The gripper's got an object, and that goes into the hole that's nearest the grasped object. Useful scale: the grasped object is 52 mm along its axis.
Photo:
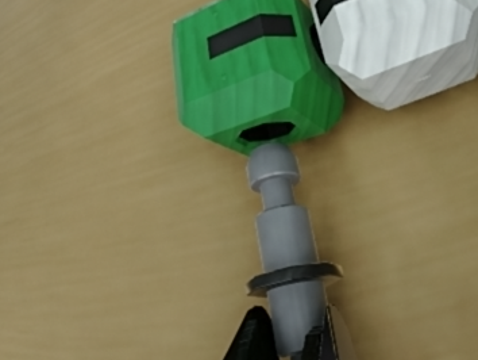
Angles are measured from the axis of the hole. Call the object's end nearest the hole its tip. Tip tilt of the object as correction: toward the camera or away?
As correction, the tip should be tilted 8° toward the camera.

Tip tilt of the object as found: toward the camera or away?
As found, the tip is tilted 8° away from the camera.

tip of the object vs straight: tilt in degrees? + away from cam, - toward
+8°
